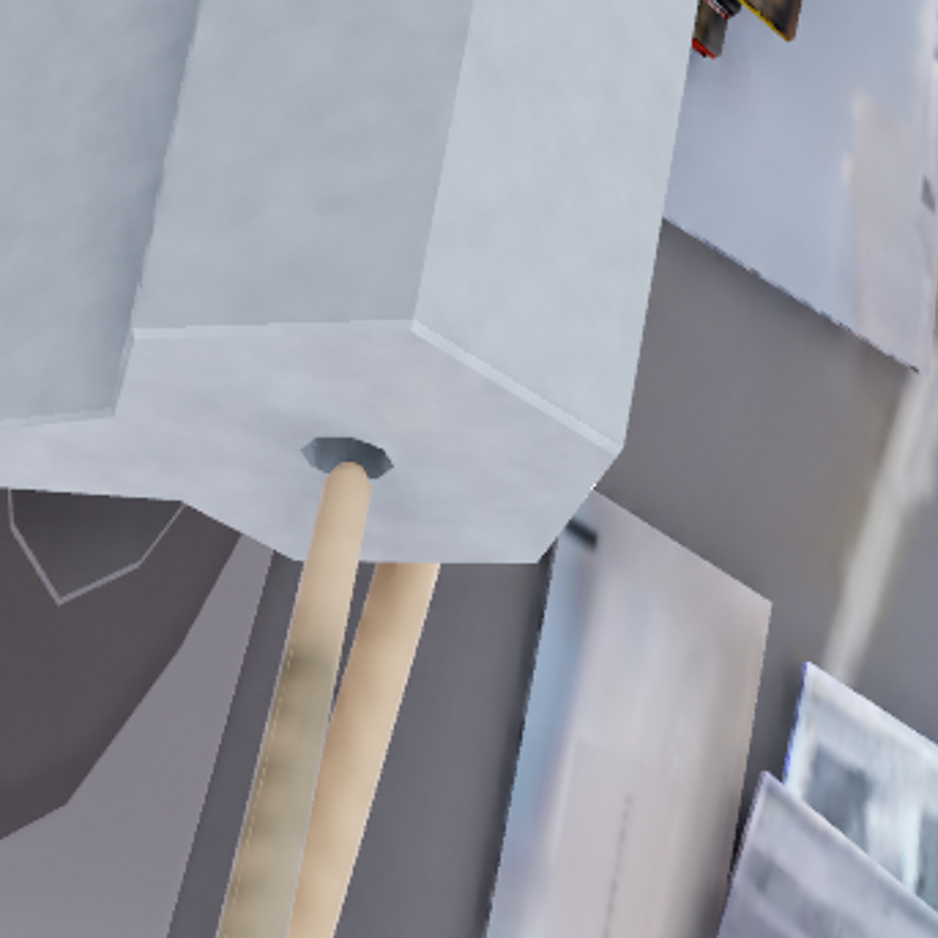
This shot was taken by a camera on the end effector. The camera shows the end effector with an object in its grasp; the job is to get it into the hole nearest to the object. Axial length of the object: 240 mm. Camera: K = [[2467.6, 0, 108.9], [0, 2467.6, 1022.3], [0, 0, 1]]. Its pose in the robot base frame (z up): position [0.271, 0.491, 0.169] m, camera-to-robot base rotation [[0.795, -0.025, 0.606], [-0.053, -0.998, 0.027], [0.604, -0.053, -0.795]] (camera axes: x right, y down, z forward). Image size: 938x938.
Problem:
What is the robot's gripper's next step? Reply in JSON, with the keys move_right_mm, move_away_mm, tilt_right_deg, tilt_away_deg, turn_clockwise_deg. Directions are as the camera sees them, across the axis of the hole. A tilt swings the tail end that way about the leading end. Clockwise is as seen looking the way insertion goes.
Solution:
{"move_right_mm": -0.4, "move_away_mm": 2.4, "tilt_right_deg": 1, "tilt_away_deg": 8, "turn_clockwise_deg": 0}
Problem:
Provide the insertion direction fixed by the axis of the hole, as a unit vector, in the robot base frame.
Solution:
[0.31, 0.95, 0.00]
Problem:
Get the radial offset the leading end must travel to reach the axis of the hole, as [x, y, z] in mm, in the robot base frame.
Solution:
[1.1, -0.4, -2.1]
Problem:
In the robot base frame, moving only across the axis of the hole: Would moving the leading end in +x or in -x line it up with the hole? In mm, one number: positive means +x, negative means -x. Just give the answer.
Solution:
1
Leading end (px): (350, 470)
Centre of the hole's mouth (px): (347, 458)
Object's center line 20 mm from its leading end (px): (294, 733)
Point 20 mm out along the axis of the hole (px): (293, 734)
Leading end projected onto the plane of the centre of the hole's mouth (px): (355, 443)
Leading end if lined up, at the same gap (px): (341, 485)
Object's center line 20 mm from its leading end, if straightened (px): (296, 751)
